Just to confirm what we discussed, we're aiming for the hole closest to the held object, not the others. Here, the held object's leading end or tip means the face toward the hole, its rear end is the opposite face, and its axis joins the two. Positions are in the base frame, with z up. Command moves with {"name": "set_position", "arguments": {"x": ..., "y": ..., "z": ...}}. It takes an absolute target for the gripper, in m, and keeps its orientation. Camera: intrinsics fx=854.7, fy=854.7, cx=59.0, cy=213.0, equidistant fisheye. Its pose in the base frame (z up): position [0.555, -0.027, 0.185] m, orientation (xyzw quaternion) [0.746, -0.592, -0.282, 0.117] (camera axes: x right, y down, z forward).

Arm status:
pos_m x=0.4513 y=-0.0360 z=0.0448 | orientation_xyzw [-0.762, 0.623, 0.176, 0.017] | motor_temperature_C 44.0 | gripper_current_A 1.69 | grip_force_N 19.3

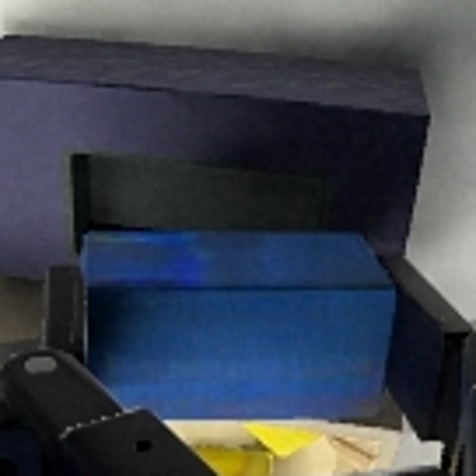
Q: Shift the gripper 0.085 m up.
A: {"name": "set_position", "arguments": {"x": 0.4513, "y": -0.0360, "z": 0.1298}}
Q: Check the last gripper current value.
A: 1.69 A
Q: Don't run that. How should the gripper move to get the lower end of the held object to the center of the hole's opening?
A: {"name": "set_position", "arguments": {"x": 0.4506, "y": -0.0252, "z": 0.0182}}
